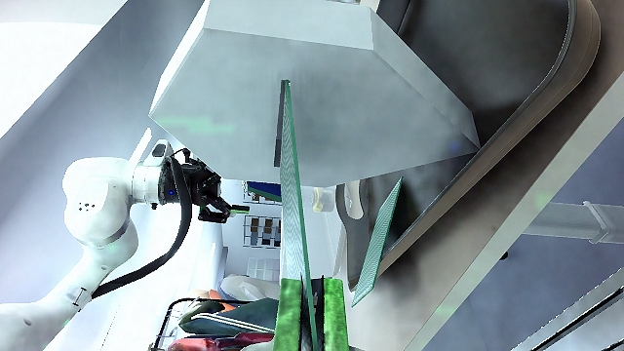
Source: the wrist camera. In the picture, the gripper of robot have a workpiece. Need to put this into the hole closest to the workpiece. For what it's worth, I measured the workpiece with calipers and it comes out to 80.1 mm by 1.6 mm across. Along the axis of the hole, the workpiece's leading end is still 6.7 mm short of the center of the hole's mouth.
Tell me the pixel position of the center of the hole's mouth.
(280, 130)
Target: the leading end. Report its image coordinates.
(283, 132)
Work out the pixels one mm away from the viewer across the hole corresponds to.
1.0
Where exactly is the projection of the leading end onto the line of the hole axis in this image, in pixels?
(279, 139)
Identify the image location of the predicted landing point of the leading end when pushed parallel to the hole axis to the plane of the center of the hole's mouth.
(284, 123)
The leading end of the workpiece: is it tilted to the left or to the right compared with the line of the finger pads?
Left
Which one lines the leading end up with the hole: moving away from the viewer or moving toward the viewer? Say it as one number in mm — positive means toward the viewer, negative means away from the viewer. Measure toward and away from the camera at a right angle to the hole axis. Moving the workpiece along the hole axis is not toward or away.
-6.9
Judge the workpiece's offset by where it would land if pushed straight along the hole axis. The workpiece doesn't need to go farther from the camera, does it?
Yes, it does.
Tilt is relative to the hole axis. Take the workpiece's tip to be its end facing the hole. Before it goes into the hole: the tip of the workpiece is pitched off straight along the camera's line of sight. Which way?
Away from the lens
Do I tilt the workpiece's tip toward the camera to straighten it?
Yes.
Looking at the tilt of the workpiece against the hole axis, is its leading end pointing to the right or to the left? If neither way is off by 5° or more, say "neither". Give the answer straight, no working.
Left
